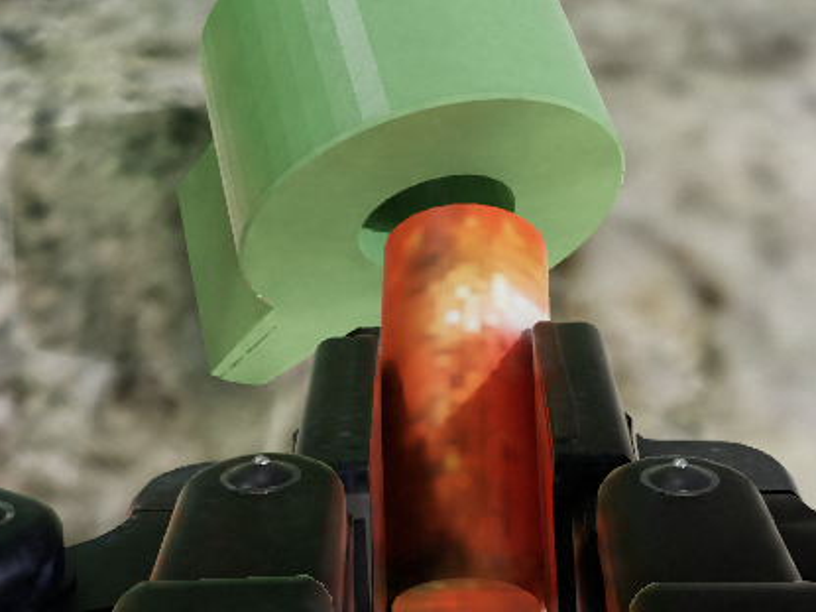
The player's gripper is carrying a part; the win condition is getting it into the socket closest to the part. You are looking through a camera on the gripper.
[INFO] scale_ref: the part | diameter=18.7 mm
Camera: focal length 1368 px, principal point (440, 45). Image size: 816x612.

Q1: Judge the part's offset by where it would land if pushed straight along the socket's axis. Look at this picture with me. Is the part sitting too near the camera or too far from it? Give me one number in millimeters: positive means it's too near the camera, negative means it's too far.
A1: +12.9 mm

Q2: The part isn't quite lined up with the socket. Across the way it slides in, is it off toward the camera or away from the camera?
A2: toward

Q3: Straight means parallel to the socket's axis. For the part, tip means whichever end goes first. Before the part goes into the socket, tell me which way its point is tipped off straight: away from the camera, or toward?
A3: Away

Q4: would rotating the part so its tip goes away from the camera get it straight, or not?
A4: no

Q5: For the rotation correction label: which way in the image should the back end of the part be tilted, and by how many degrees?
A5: Right, 15°

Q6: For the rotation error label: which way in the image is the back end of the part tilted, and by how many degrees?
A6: Left, 15°

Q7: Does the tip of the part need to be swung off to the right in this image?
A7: No.
